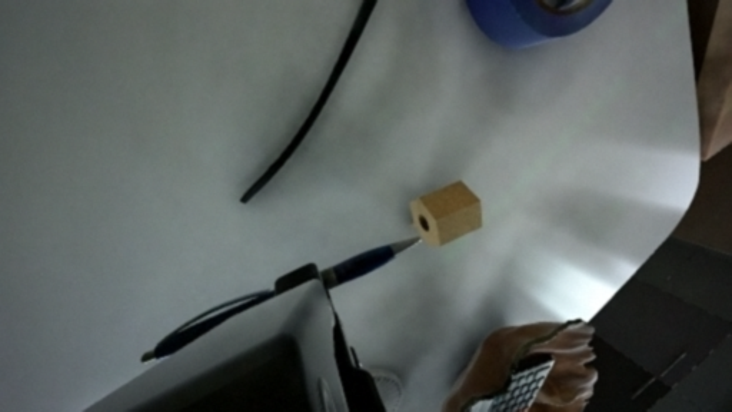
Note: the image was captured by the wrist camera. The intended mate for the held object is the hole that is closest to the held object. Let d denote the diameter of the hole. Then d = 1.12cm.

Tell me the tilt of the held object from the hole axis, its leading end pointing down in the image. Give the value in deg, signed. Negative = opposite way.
+1

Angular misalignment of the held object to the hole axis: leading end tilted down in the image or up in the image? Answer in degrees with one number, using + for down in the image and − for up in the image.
+1

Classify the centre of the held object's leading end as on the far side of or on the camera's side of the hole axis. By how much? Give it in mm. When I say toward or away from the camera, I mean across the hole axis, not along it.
Can't tell exactly from this view: somewhere between 9 mm to the camera's side and 1 mm to the far side. A closer look or another angle would help.
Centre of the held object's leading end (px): [420, 238]
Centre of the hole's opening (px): [423, 222]
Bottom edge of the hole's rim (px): [427, 231]
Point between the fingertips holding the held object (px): [302, 284]
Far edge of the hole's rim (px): [420, 224]
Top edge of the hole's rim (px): [419, 214]
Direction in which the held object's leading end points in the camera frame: [0.92, -0.34, 0.20]
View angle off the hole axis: 69°
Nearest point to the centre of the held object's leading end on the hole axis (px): [413, 227]
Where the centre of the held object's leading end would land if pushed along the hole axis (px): [430, 234]
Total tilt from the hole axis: 2°
